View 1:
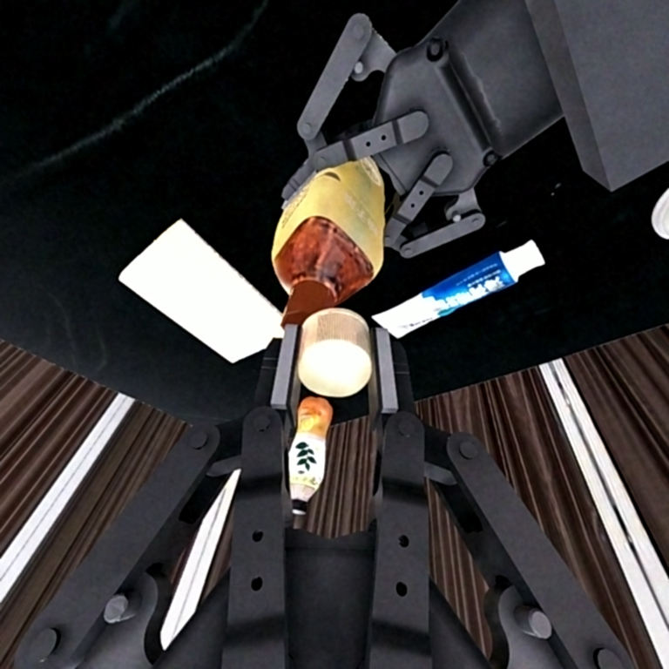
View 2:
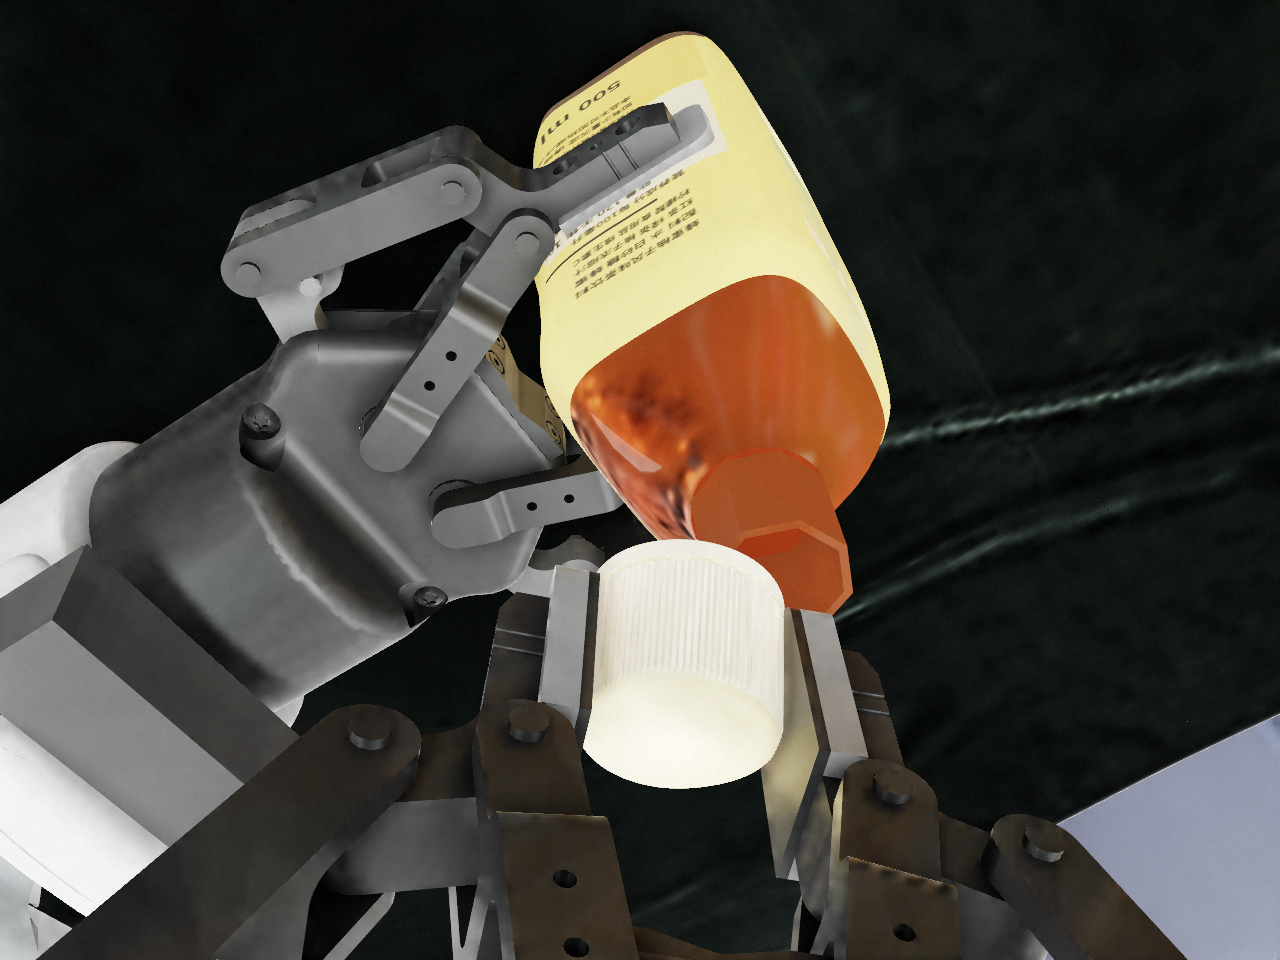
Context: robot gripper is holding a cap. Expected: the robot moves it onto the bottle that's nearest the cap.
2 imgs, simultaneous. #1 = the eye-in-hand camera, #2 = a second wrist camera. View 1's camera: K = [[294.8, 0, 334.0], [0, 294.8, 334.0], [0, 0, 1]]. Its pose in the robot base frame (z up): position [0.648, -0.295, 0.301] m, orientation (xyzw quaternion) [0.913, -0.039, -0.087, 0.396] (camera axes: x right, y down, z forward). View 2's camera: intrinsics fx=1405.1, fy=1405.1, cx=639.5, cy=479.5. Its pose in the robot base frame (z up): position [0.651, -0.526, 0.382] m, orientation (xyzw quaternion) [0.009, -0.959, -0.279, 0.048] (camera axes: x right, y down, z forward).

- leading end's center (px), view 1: [335, 335]
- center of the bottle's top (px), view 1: [304, 327]
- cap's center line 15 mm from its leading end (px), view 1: [334, 355]
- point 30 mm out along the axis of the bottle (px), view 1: [290, 379]
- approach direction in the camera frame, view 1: [0.13, -0.73, 0.67]
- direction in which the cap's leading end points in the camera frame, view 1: [0.02, -0.55, 0.84]
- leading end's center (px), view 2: [686, 601]
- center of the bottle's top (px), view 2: [780, 584]
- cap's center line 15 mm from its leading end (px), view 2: [682, 679]
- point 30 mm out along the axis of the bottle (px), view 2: [816, 710]
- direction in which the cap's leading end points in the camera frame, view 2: [0.07, -0.71, 0.70]
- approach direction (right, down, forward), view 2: [-0.09, -0.54, 0.84]
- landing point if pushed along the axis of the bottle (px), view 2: [682, 583]
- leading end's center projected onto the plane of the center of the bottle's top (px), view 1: [336, 328]

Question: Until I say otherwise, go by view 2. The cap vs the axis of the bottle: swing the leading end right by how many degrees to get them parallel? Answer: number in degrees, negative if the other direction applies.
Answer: -11

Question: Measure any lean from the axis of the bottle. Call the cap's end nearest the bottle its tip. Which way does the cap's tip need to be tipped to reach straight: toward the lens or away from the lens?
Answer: Away from the lens, by 11°.

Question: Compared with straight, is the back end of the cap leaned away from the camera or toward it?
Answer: Away from the camera

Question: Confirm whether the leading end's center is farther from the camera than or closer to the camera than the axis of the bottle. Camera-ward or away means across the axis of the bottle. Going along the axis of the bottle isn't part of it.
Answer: closer

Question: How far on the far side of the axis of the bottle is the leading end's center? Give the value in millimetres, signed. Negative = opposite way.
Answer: -4.5

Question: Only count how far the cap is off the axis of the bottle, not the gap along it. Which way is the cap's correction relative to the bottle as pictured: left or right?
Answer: Right

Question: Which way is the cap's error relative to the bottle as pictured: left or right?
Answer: Left
